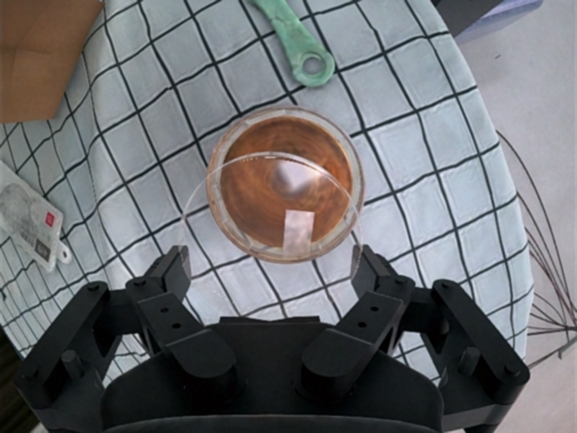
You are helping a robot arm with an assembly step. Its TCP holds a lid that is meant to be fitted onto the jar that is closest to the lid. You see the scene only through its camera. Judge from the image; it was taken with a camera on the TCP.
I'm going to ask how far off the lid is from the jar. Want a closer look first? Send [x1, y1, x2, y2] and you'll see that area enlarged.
[110, 40, 470, 400]
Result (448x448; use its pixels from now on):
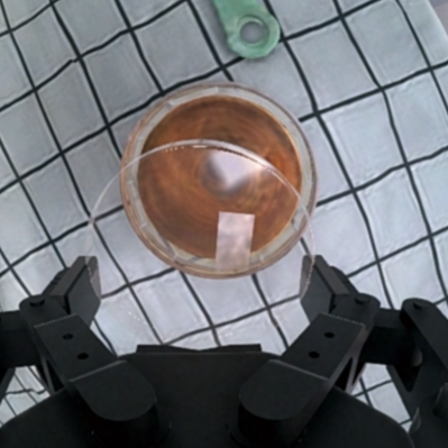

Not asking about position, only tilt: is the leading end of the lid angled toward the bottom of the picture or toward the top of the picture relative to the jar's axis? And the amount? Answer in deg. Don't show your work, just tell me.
Up, 7 deg

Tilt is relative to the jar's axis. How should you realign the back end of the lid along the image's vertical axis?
Tilt it up

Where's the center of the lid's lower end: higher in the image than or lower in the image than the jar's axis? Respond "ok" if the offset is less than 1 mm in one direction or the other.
Lower

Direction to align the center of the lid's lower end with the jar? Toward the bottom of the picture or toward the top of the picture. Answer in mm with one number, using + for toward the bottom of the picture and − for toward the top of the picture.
-25
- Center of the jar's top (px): (216, 183)
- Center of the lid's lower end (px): (200, 250)
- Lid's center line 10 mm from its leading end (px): (199, 261)
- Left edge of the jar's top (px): (118, 183)
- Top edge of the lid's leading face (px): (198, 139)
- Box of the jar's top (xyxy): [119, 80, 319, 279]
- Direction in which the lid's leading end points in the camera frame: [-0.05, -0.33, 0.94]
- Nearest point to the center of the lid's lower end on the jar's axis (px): (212, 187)
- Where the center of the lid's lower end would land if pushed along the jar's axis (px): (204, 241)
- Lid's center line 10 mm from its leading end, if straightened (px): (195, 258)
